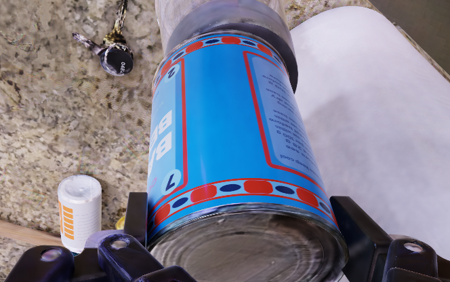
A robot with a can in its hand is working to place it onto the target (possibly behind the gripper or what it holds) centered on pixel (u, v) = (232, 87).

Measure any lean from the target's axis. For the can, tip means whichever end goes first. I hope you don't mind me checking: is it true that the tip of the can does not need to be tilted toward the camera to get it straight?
Yes

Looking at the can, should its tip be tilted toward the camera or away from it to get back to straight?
away

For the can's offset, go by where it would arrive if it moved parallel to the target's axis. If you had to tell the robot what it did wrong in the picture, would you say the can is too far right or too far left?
I'd say it's too far left.

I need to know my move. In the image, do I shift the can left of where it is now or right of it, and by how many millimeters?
Right of it, 7.6 mm
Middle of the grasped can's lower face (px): (219, 93)
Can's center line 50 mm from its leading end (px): (227, 156)
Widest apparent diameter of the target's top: 132 px
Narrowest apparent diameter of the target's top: 115 px
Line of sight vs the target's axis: 29°
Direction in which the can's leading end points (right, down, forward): [0.02, -0.73, 0.68]
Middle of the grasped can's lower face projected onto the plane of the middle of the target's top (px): (218, 88)
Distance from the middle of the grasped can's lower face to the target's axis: 7.7 mm
